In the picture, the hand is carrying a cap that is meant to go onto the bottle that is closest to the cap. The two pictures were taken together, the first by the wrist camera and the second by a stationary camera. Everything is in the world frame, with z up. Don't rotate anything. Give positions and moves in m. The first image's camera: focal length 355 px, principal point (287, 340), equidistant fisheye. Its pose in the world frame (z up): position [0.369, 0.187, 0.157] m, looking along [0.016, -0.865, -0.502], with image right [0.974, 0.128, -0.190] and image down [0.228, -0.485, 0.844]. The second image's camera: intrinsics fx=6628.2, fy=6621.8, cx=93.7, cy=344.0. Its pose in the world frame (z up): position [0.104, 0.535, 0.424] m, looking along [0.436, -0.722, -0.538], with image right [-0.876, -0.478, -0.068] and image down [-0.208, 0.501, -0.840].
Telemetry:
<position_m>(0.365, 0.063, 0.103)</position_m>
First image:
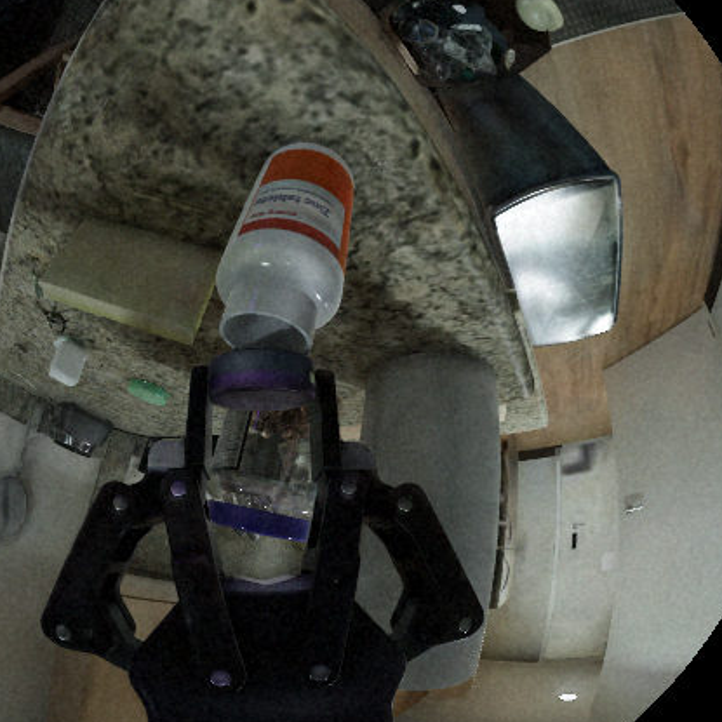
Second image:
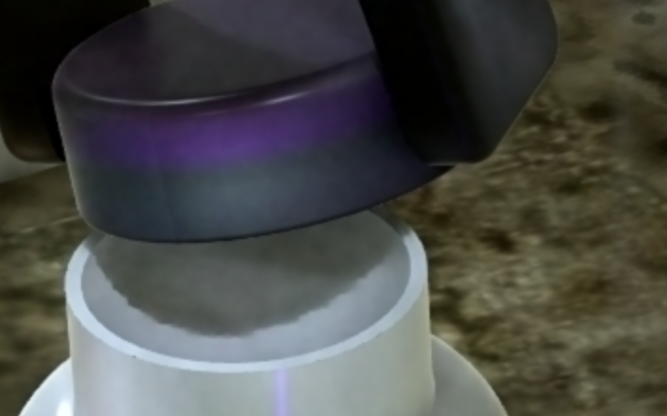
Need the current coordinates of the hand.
(0.365, 0.063, 0.103)
